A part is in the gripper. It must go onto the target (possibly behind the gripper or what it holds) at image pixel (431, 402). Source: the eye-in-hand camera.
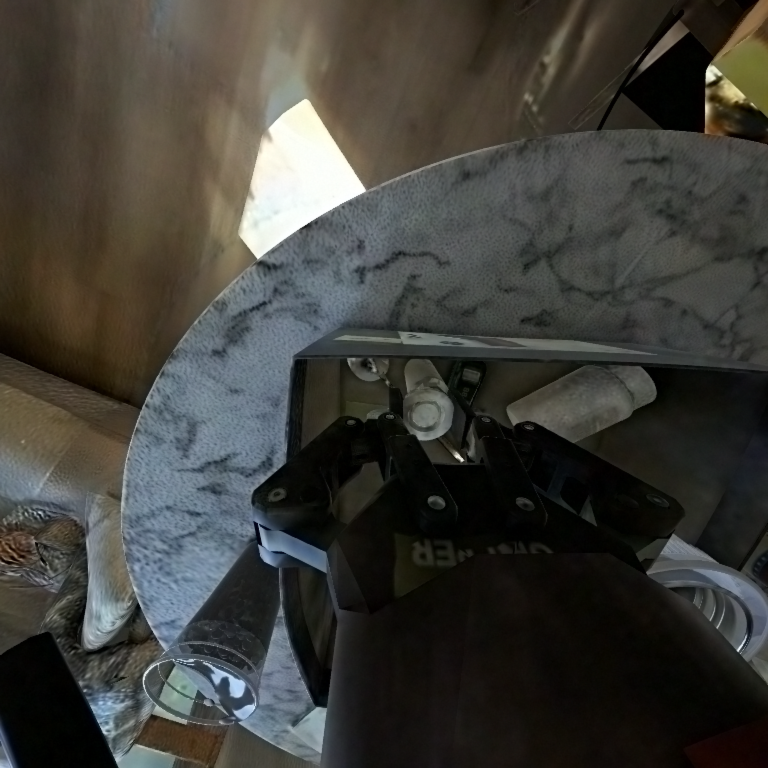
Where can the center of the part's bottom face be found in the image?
(422, 406)

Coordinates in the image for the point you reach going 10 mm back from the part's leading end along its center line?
(425, 414)

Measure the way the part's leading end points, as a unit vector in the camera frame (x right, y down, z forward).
[-0.01, -0.38, 0.93]

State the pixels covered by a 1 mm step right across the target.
1.6

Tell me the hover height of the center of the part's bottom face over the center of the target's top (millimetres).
2 mm

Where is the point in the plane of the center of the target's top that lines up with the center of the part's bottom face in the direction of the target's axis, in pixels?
(422, 405)

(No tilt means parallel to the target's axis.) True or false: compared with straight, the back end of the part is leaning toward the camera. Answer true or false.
false

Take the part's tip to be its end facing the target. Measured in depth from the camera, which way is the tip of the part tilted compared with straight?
Toward the camera

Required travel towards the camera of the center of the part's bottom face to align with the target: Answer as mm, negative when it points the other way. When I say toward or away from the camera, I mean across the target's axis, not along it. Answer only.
1

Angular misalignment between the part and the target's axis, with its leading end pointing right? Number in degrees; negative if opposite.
-1
